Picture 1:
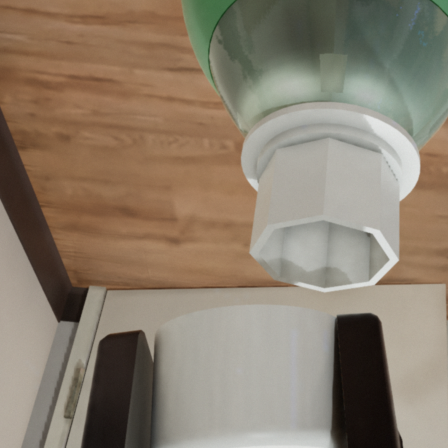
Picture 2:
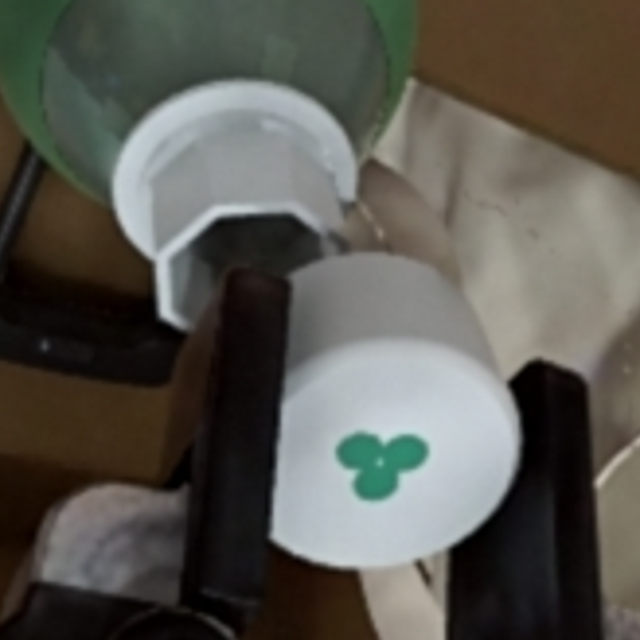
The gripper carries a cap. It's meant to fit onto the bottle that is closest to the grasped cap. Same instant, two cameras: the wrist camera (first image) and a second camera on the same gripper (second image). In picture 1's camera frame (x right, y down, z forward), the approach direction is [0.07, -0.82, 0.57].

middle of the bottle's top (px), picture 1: (324, 257)
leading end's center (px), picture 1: (252, 336)
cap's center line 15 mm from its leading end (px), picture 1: (253, 434)
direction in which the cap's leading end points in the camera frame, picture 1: [-0.06, -0.89, 0.45]
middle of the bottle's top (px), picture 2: (253, 279)
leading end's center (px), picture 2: (358, 365)
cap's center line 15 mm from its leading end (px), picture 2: (377, 445)
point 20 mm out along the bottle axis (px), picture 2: (277, 397)
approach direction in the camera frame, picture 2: [-0.21, -0.67, 0.72]
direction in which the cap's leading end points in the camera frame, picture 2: [-0.16, -0.52, 0.84]
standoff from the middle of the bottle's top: 14.0 mm
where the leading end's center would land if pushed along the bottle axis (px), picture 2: (336, 286)
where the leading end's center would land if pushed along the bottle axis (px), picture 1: (262, 259)
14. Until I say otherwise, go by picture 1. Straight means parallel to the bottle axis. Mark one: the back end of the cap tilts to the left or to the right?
right
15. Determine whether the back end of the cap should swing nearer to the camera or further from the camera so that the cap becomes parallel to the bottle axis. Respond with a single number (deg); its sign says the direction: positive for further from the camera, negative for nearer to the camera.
-7.5
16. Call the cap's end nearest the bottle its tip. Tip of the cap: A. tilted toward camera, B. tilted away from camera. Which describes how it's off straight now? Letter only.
A
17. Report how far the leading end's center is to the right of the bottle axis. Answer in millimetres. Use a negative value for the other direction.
-10.1
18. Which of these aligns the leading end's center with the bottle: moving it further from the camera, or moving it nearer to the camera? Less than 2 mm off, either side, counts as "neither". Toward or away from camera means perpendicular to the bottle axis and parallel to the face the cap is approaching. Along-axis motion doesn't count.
nearer
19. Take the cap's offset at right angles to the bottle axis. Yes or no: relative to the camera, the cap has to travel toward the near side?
Yes
